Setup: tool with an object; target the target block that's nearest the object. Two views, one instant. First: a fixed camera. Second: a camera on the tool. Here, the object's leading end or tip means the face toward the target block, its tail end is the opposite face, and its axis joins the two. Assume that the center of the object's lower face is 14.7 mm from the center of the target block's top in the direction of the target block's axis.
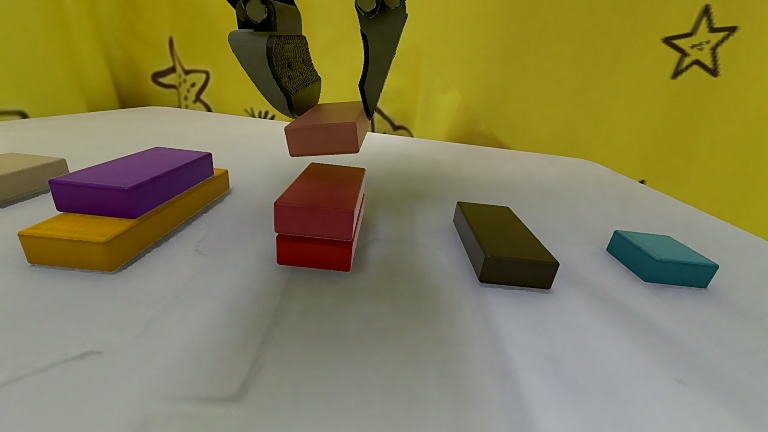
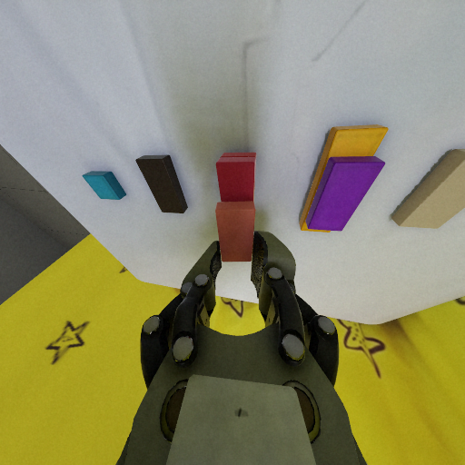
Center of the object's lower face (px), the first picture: [336, 138]
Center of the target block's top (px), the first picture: [328, 181]
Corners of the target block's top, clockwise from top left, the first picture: [310, 161], [366, 167], [355, 211], [271, 202]
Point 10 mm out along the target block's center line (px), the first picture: [329, 159]
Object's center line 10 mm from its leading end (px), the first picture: [333, 117]
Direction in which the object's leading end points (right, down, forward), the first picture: [0.07, 0.88, 0.46]
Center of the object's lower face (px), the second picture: [235, 230]
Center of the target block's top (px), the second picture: [236, 198]
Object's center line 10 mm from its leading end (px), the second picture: [236, 237]
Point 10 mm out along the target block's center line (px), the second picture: [234, 205]
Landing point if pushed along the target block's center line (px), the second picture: [238, 220]
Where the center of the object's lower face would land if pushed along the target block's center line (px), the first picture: [335, 167]
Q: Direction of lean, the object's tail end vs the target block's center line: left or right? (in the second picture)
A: Right
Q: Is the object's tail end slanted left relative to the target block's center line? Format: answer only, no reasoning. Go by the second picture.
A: No
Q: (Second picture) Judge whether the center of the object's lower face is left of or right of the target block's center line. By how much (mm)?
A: 6.9 mm right
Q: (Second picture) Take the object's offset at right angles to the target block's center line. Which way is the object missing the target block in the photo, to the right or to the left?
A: It's missing it to the right.
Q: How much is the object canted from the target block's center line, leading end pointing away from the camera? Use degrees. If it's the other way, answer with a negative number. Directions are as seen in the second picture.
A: +7
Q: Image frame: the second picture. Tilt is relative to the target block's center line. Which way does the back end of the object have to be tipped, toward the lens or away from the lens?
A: Away from the lens
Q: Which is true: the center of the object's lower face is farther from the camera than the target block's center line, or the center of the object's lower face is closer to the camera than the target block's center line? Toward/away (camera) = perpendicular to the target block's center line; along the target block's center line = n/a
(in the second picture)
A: Farther
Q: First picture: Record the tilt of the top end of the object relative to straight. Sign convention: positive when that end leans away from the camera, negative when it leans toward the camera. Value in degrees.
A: -2°
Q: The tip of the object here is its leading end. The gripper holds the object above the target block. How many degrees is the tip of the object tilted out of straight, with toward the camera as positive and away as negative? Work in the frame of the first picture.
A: -2°
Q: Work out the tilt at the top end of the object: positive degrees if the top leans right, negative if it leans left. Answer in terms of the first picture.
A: -11°
